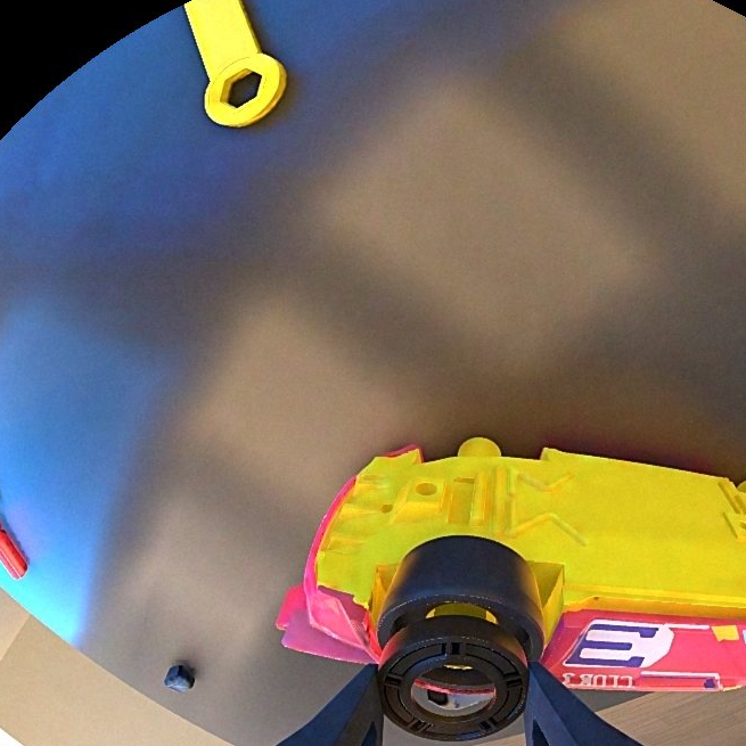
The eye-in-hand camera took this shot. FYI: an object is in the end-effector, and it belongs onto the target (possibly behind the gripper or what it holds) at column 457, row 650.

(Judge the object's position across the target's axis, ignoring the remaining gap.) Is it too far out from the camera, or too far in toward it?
Too far in toward the camera, 2.0 mm.

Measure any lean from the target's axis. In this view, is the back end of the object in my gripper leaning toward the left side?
No

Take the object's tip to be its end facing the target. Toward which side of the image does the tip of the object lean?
Left

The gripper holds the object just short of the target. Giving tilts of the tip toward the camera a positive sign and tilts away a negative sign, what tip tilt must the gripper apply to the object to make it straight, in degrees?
+14.6°

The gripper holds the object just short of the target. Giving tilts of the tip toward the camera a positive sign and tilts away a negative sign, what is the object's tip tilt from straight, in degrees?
-14.6°
